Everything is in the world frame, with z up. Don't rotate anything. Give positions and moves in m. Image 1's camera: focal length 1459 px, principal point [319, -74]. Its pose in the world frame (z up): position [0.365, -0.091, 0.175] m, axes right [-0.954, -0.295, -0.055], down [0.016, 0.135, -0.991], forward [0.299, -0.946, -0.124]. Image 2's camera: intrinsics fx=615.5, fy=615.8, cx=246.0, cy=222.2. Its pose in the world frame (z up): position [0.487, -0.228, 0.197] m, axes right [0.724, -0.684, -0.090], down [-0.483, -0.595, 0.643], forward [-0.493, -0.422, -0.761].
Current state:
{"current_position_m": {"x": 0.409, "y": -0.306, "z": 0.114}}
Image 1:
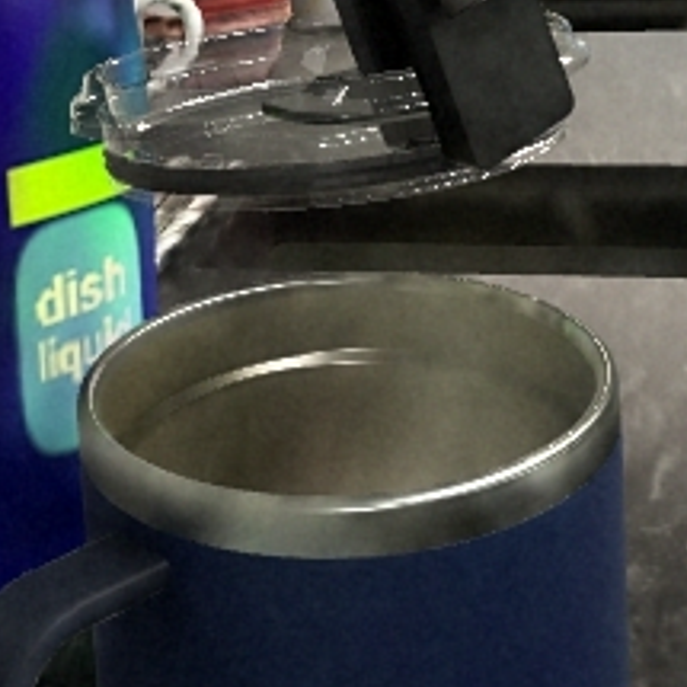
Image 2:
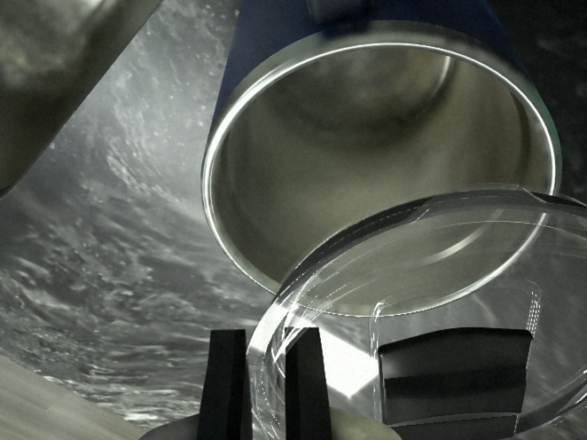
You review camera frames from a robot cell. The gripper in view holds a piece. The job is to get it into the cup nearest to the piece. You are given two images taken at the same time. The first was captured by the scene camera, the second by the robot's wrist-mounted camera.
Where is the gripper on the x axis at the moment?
0.409
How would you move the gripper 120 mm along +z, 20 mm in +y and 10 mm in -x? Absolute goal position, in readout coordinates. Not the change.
{"x": 0.399, "y": -0.286, "z": 0.234}
